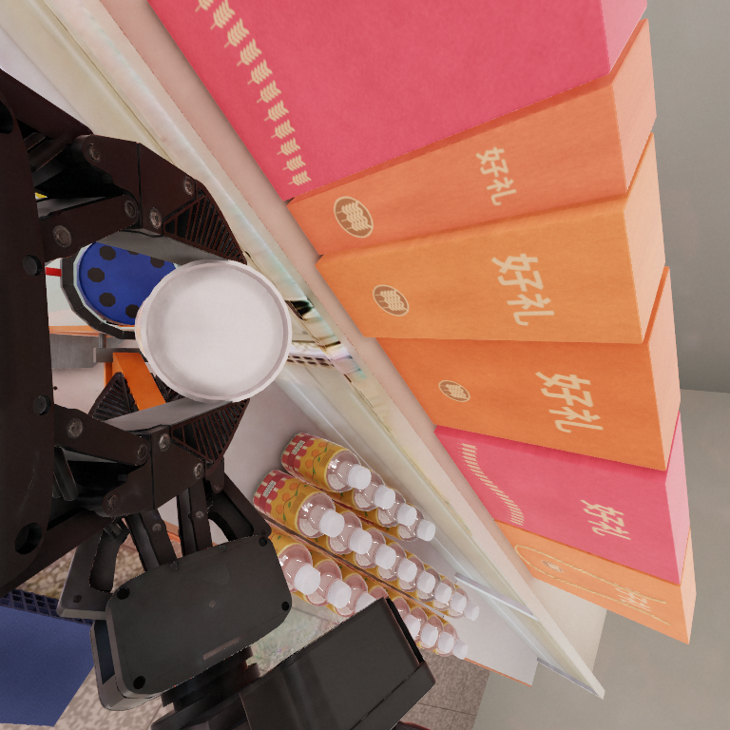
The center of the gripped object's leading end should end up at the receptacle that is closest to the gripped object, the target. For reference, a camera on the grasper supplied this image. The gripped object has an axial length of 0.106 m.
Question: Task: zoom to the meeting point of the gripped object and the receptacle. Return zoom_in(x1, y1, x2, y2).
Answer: zoom_in(0, 110, 440, 550)
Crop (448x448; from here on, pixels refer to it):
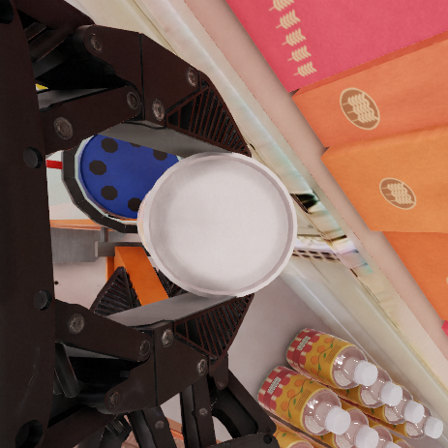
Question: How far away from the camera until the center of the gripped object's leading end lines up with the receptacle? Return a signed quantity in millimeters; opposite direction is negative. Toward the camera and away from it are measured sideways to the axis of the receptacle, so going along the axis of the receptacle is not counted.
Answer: -16.4
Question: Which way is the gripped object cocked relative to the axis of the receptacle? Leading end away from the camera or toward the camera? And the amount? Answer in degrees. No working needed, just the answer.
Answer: Away, 14°
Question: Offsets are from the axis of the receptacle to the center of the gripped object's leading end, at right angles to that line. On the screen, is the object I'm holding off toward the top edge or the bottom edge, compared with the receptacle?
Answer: bottom
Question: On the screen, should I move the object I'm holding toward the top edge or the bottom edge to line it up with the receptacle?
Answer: top
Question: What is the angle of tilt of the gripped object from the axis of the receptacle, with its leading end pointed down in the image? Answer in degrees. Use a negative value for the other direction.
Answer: +2
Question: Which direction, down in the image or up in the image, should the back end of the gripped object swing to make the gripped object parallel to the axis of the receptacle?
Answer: Down
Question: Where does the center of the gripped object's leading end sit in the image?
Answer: [192, 224]
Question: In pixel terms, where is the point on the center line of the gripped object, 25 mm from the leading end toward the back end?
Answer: [197, 224]
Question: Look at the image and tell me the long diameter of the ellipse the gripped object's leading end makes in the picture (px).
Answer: 104 px
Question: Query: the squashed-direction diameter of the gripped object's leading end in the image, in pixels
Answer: 95 px
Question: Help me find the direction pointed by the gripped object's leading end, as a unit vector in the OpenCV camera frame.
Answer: [-0.51, -0.08, 0.85]
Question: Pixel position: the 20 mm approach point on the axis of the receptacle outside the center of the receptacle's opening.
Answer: [146, 171]
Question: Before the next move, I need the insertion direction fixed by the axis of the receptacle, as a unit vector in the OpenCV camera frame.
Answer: [-0.71, -0.07, 0.70]
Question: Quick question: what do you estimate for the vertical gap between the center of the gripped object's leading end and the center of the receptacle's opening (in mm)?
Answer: 31.0 mm
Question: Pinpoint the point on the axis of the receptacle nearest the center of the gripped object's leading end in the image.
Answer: [152, 169]
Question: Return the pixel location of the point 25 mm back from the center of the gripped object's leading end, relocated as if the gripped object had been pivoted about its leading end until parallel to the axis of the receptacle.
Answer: [208, 224]
